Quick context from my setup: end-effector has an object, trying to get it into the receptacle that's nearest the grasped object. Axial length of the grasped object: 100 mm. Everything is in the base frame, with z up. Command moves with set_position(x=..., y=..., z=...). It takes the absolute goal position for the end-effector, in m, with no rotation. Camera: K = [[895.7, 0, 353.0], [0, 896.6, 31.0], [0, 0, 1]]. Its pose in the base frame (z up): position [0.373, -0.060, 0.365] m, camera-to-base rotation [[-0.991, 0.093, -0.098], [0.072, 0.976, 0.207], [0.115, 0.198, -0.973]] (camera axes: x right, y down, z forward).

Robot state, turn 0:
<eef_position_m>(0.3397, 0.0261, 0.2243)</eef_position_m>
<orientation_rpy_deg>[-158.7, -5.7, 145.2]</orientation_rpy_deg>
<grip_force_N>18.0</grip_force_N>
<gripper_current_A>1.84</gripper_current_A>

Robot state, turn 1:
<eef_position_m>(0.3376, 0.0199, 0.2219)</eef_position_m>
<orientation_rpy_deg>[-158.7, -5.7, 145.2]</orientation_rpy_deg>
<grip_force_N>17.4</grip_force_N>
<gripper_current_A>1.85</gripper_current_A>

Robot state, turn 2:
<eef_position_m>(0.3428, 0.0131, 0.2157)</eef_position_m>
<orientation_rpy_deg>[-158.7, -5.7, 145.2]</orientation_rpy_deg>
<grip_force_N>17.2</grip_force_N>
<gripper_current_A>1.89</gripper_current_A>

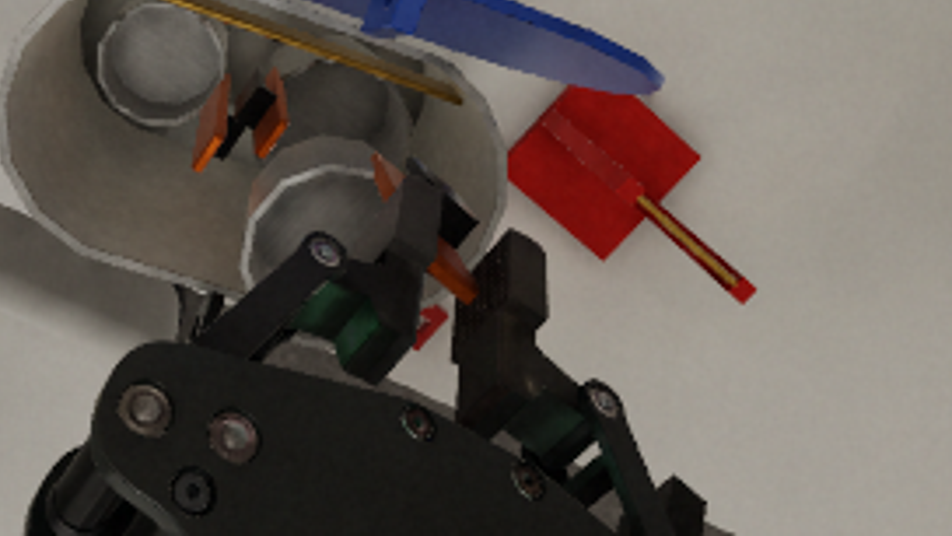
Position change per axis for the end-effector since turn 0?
(0.0031, -0.0130, -0.0086)

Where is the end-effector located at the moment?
(0.3428, 0.0131, 0.2157)
